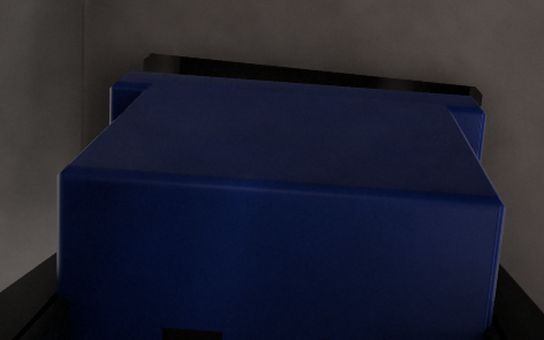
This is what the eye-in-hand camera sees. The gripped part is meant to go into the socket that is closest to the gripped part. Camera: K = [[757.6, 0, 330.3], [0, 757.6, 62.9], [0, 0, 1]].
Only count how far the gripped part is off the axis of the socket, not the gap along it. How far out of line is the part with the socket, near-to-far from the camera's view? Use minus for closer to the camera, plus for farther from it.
-0.9 mm
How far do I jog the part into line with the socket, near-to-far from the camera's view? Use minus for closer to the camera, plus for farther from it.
+0.9 mm
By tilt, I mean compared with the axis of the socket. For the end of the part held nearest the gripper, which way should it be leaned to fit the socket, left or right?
left
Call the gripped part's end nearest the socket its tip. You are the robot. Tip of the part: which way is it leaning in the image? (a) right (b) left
b
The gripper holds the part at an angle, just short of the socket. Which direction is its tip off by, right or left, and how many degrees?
Left, 5 degrees
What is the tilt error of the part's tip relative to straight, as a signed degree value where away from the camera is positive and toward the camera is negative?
+3°
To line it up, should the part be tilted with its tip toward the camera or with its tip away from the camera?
Tilt it 3° with its tip toward the camera.
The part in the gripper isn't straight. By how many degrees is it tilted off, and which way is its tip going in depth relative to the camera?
3°, tip away from the camera
